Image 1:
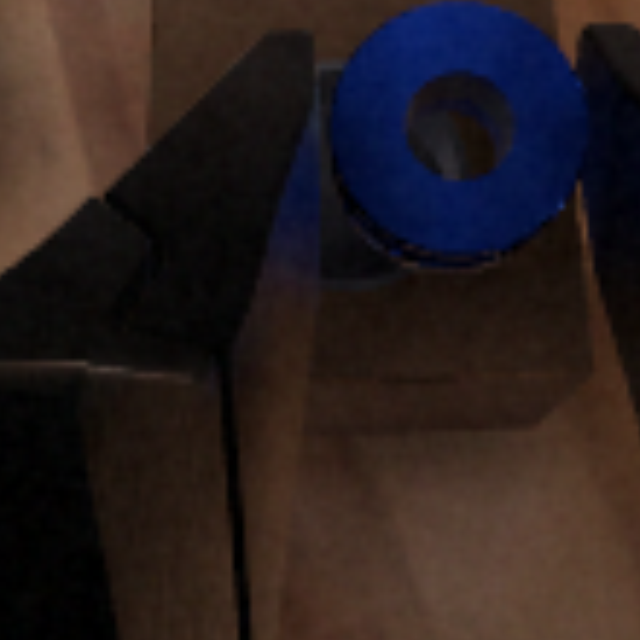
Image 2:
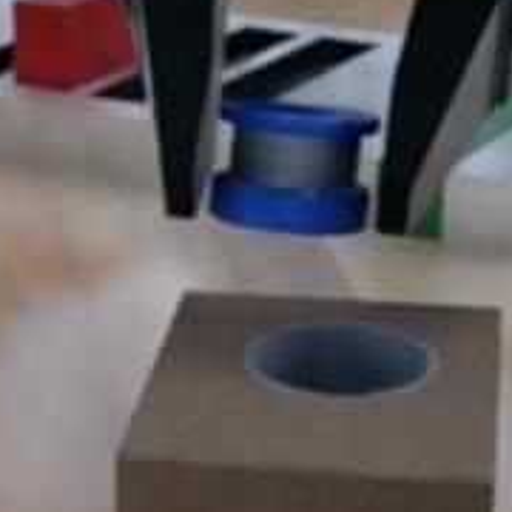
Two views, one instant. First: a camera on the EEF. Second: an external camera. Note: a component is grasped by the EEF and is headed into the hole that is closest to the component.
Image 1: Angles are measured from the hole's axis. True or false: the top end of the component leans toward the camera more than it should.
True

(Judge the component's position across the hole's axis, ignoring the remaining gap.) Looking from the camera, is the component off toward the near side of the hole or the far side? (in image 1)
Near side

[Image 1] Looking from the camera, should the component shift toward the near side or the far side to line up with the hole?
Far side

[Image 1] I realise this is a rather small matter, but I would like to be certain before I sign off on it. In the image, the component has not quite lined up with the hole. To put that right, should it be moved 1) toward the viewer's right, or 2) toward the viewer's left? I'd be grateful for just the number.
2

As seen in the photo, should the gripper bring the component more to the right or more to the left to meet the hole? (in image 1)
It should bring it more to the left.

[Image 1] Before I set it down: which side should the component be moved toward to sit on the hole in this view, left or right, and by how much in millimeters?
Left, 8.9 millimeters
